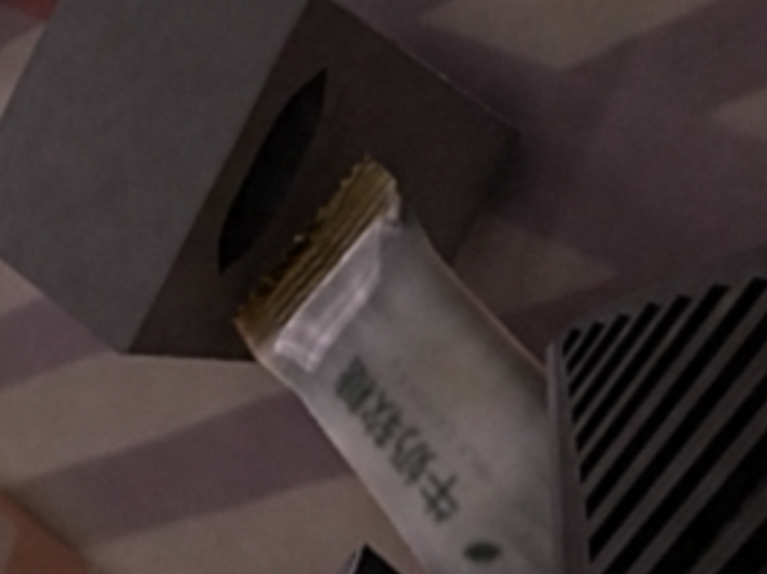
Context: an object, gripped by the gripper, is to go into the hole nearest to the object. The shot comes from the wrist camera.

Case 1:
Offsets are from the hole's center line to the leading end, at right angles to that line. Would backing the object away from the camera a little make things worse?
Yes
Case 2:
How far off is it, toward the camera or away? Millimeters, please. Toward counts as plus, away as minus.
-4.7 mm
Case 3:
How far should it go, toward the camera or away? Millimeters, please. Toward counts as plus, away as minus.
+4.7 mm
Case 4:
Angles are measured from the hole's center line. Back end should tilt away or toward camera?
away
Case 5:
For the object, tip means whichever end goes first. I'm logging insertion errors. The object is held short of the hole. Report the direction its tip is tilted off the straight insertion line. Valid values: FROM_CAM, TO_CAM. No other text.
FROM_CAM
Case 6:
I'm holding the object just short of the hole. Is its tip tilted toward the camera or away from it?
Away from the camera.
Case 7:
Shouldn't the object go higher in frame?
Yes
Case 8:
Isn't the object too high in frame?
No
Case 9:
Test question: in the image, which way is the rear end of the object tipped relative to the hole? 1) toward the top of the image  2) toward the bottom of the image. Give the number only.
2
